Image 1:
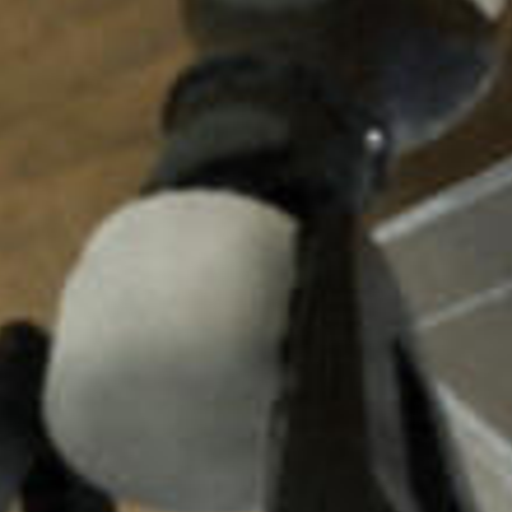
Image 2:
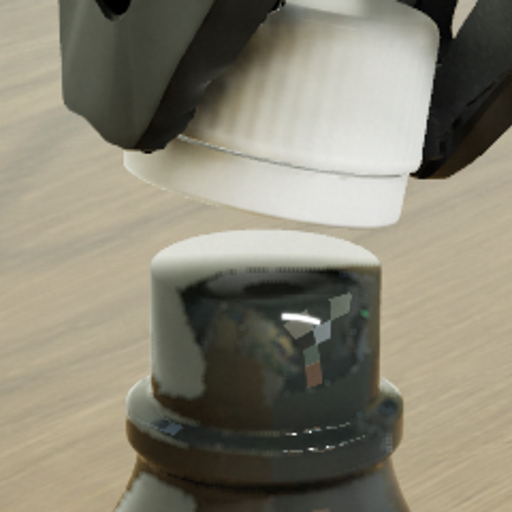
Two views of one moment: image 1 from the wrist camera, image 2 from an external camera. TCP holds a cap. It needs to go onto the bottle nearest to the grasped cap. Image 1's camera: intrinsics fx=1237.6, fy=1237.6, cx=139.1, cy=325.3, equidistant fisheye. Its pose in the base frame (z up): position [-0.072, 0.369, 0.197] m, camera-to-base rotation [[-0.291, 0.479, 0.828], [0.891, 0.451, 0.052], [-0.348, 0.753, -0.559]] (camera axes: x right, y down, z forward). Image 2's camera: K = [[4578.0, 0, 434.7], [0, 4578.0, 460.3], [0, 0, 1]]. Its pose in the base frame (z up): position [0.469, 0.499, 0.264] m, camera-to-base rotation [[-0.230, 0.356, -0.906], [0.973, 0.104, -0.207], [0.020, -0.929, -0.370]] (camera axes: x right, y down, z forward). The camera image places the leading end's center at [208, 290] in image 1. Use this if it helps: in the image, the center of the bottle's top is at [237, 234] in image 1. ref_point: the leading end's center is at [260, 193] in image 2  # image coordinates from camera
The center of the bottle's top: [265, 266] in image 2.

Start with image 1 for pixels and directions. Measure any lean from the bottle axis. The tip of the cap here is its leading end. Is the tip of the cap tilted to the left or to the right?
The tip is tilted to the left.

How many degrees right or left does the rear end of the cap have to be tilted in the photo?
10° left.

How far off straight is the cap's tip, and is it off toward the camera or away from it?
10°, away from the camera

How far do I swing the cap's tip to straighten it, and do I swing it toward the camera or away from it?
10°, toward the camera

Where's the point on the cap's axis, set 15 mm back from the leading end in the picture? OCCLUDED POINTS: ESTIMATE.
[193, 390]

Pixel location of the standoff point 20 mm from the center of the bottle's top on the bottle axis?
[179, 370]

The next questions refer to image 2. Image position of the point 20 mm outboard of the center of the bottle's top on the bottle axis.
[267, 81]

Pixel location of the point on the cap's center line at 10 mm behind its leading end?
[280, 99]

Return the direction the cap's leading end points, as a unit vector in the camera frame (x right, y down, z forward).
[-0.21, 0.95, 0.21]

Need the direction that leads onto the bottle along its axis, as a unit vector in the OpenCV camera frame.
[-0.02, 0.93, 0.37]

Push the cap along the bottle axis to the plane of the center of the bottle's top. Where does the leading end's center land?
[259, 269]

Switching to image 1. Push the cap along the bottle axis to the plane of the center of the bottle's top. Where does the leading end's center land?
[231, 237]

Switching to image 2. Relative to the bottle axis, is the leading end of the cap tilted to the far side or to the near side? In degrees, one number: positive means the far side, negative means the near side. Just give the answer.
-9

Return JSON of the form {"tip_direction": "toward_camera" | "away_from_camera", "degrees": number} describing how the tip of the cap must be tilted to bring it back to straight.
{"tip_direction": "away_from_camera", "degrees": 9}
